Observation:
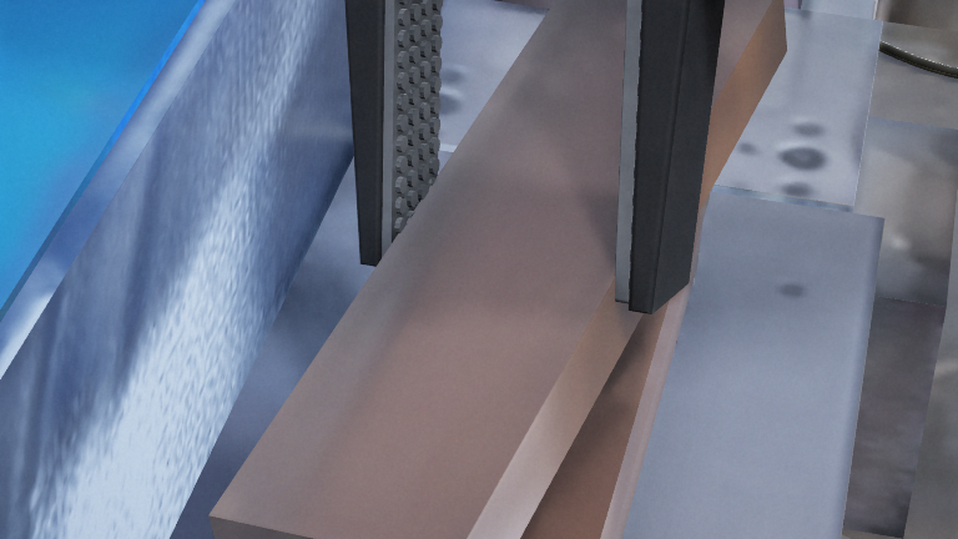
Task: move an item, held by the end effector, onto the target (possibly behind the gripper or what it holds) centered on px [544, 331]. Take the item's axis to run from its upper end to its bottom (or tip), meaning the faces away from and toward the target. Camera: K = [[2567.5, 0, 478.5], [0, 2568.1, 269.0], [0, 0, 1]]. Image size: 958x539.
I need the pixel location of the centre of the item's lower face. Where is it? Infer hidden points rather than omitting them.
[536, 291]
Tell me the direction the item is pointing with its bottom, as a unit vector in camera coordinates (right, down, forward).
[0.13, 0.77, 0.62]
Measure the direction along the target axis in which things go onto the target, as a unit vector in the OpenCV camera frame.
[-0.05, 0.83, 0.56]
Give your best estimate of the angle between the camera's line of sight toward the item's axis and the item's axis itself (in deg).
51
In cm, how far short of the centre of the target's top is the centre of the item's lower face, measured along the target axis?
1.76 cm
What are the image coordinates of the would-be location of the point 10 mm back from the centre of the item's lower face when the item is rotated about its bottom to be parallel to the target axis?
[539, 248]
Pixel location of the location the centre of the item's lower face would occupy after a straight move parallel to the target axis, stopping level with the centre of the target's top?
[530, 364]
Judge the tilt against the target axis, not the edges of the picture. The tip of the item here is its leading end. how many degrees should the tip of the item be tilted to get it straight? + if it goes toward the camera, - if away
+6°
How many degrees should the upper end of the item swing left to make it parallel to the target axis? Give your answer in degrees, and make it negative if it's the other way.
-10
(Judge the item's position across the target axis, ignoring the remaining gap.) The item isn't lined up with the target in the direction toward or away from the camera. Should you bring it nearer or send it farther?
Farther
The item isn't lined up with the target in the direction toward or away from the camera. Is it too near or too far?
Too near
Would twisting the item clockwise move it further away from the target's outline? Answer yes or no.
Yes
